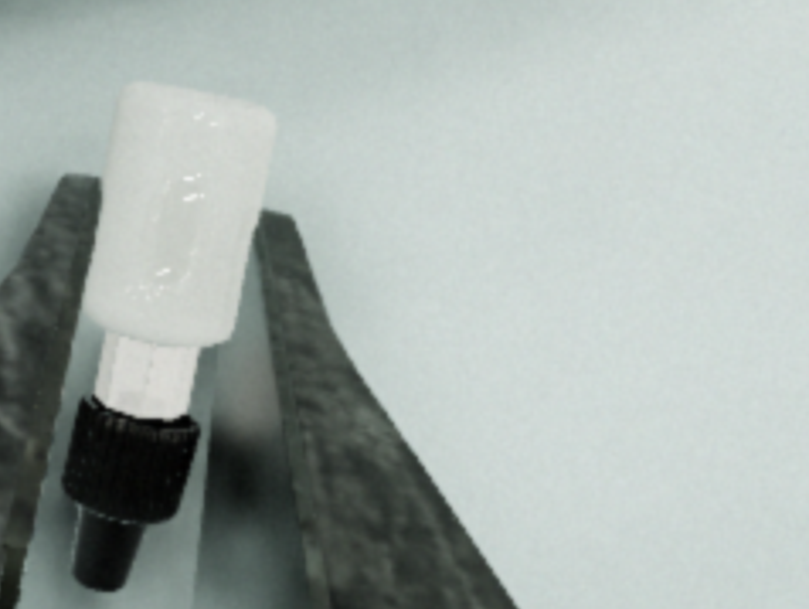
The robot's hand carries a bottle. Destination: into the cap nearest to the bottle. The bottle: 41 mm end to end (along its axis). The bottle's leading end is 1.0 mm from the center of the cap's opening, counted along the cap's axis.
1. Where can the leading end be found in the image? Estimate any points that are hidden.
(140, 403)
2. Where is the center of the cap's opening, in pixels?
(141, 411)
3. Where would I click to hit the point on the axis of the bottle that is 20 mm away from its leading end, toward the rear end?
(169, 254)
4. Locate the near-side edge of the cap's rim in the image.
(138, 424)
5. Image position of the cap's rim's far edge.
(144, 399)
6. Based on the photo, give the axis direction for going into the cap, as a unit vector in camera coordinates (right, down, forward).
[-0.25, 0.97, 0.04]
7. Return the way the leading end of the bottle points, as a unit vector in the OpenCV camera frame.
[-0.19, 0.98, 0.10]
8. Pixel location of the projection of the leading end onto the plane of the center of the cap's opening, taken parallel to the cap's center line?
(138, 410)
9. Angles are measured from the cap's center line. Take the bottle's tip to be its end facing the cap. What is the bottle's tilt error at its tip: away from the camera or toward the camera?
The tip is off by 3.4° away from the camera.
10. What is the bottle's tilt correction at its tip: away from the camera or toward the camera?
The tip needs 3.4° toward the camera.
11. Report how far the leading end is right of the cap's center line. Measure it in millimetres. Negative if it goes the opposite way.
0
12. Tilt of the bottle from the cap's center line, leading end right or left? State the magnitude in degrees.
3.5° right
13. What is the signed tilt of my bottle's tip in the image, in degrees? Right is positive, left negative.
3.5°
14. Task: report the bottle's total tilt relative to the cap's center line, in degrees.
4.9
